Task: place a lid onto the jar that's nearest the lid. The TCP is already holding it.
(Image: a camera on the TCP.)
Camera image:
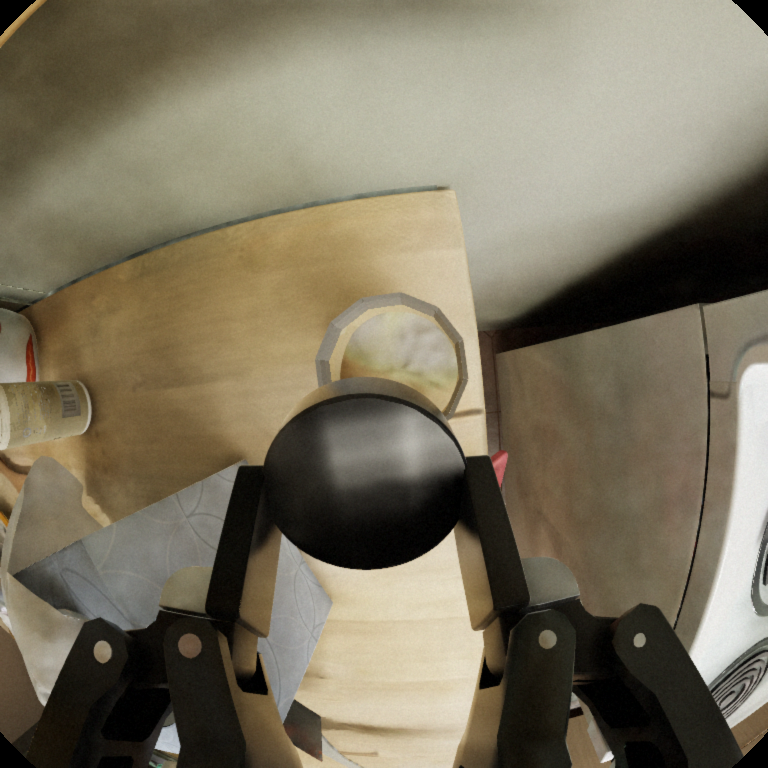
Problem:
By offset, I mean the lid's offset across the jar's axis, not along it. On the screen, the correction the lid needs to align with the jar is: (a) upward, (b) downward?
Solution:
(a) upward
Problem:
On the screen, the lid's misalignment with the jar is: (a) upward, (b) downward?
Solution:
(b) downward
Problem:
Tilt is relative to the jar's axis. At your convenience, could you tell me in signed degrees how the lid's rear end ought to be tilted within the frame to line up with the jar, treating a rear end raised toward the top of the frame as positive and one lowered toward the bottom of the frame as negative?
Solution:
+13°
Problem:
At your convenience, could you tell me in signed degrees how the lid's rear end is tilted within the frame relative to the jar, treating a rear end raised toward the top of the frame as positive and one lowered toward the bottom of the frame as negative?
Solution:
-13°
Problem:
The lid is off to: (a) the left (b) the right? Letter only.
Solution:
a
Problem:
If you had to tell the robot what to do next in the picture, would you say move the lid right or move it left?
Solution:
I'd say move it right.
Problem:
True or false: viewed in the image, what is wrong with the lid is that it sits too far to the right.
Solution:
False
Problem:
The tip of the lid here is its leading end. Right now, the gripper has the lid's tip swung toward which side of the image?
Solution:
Left
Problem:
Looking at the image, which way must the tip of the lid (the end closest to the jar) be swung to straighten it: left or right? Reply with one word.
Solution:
right
